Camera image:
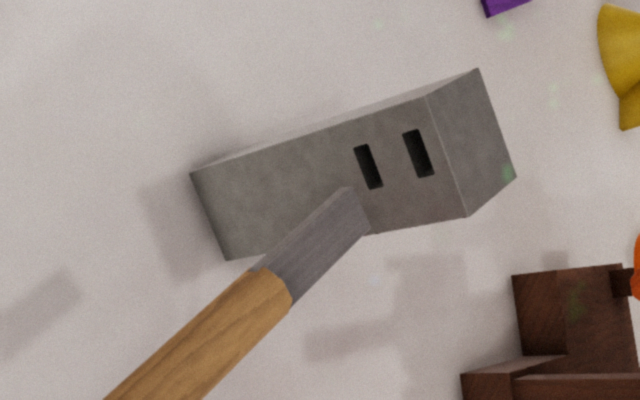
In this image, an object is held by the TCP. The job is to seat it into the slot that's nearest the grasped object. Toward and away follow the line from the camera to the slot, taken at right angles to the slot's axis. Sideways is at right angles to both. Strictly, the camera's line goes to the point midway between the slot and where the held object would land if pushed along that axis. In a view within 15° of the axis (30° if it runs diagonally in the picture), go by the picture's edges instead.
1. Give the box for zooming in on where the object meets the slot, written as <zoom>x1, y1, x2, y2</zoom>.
<zoom>170, 60, 470, 360</zoom>
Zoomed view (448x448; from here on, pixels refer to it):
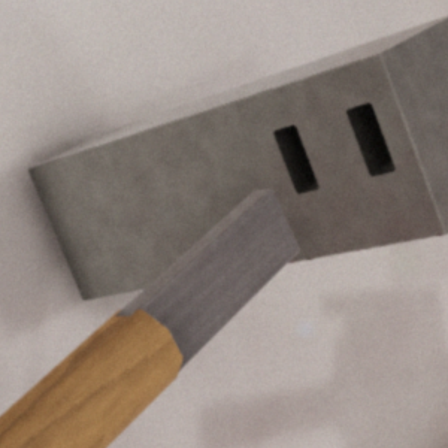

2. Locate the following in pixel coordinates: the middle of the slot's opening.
[370, 140]

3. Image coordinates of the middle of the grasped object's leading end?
[278, 219]

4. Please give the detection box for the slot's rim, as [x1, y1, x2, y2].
[345, 102, 396, 177]

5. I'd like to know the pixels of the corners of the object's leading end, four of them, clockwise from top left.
[254, 189], [273, 187], [302, 249], [283, 250]

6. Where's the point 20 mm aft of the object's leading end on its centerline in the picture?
[189, 303]

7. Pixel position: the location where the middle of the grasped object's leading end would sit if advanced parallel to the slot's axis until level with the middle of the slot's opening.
[379, 152]

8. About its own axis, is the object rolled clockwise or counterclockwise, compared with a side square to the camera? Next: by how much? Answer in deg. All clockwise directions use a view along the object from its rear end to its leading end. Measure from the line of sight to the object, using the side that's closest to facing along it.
28 degrees clockwise

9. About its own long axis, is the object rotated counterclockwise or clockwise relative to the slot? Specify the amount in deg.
5 degrees clockwise

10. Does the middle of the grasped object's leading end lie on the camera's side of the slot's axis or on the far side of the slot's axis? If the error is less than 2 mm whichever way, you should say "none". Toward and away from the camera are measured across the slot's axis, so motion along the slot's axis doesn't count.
none

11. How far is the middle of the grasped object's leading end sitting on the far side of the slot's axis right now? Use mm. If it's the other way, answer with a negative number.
-0.2

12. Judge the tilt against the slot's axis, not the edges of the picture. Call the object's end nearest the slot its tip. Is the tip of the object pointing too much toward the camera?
Yes

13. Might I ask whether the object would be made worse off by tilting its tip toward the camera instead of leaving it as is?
Yes

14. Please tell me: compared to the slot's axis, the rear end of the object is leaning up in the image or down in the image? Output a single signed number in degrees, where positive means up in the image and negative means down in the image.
-8

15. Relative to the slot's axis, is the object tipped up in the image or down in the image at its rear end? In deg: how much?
8 degrees down
